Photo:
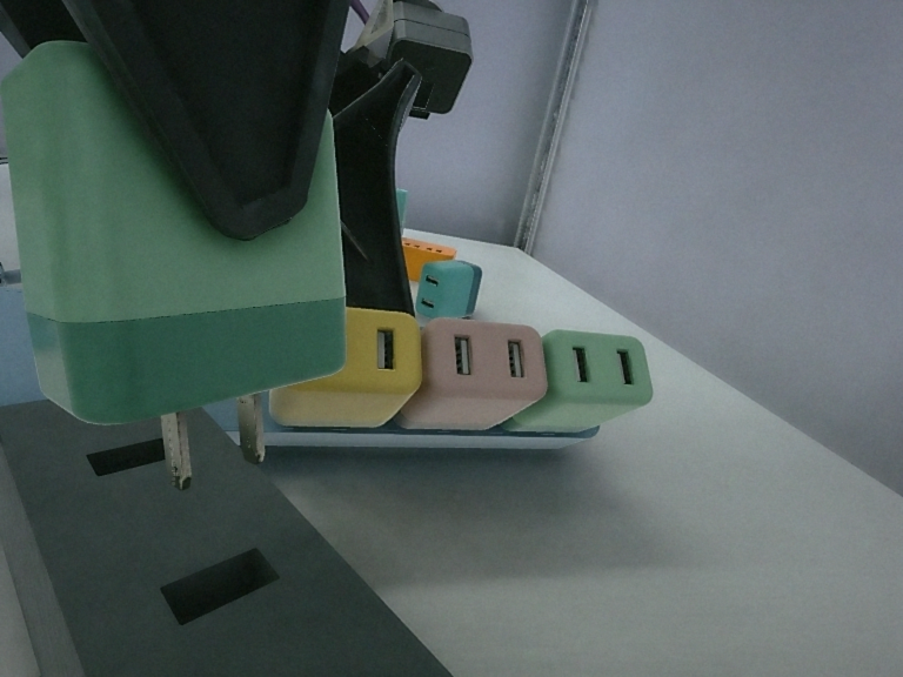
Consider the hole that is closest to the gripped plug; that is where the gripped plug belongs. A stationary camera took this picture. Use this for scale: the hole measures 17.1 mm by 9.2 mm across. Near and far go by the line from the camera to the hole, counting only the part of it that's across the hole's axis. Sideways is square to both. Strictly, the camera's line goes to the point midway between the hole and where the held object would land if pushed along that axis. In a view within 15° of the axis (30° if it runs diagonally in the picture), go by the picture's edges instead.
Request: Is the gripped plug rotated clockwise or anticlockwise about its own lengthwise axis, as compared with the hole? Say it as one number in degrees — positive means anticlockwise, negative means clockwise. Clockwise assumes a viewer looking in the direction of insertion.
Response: 3

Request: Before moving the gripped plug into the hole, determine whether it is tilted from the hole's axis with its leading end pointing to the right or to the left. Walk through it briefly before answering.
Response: Leading end at [218, 474]
30 mm back along its center line: [202, 299]
If it were straight, that would be at [229, 308]
The difference has a component of 29.1 px to the left
At about 7.01 px/mm, that's 29.1 / 7.01 = 4.2 mm
Its tail end leans asin(4.2 / 30) = 8° that way, so its leading end points to the right
Final answer: right

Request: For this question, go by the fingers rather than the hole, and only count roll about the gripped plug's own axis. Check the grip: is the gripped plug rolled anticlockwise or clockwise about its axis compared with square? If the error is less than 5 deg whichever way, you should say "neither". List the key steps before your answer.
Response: Across its leading end, its midline runs from [175, 489] to [257, 460]
Square in the fingers, that would run from [173, 486] to [260, 462]
So it's rolled about 9° anticlockwise
Final answer: anticlockwise

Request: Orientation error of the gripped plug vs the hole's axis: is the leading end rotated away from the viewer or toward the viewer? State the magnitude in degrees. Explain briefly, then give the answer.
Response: If it were straight, the gripped plug would be seen about 55° from end-on
It's seen about 67° from end-on
Its tail end leans 67 - 55 = 12° away from the viewer, so its leading end points toward the viewer
Final answer: 12 deg toward

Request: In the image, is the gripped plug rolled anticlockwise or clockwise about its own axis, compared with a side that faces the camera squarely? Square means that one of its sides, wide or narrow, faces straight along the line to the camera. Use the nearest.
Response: anticlockwise

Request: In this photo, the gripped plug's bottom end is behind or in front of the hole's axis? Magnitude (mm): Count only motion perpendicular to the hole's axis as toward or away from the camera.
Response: 6.3 mm behind

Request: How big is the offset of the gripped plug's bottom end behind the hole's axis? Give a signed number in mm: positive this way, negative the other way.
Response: 6.3
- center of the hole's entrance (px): [222, 582]
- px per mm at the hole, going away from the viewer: 4.5
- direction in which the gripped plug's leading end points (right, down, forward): [0.01, 0.98, 0.18]
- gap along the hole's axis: 18.0 mm
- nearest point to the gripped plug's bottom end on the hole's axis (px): [228, 496]
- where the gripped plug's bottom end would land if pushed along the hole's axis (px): [213, 557]
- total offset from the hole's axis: 6.5 mm
